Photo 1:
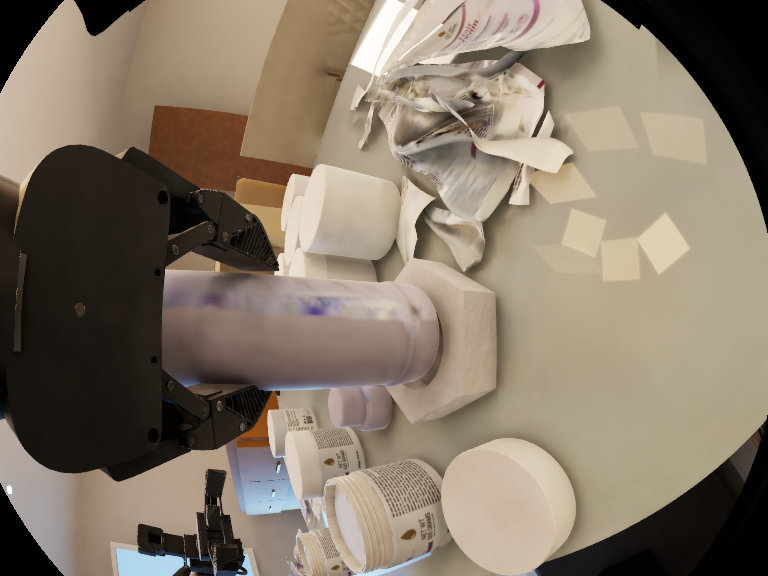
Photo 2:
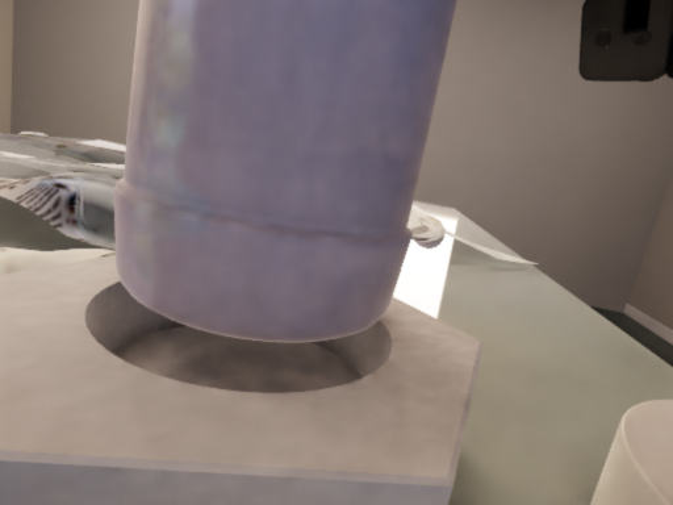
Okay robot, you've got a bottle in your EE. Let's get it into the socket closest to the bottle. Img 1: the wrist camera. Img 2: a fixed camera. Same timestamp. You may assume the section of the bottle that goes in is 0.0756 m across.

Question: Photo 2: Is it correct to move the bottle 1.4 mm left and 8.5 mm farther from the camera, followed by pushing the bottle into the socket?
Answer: No. That move goes the wrong way. Move the bottle 1.4 mm left and 8.5 mm closer to the camera. Then slide it straight in.
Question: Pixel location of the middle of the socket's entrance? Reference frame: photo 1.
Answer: (411, 341)
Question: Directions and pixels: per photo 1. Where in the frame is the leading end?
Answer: (411, 333)
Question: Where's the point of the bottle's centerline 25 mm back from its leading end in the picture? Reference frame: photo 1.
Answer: (383, 333)
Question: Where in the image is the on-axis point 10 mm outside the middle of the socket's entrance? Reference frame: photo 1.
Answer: (400, 341)
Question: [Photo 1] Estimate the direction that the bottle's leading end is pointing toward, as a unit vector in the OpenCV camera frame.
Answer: [0.87, 0.07, 0.49]
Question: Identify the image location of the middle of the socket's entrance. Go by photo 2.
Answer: (249, 313)
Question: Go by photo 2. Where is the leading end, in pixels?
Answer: (258, 291)
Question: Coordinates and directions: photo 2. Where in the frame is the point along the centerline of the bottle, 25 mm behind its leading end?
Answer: (272, 204)
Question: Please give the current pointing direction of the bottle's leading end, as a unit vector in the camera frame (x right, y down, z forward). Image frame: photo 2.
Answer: [-0.19, 0.96, 0.22]
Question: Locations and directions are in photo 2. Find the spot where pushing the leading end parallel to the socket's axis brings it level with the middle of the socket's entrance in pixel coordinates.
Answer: (256, 302)
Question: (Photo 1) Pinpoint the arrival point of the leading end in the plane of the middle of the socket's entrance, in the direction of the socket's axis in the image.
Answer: (415, 333)
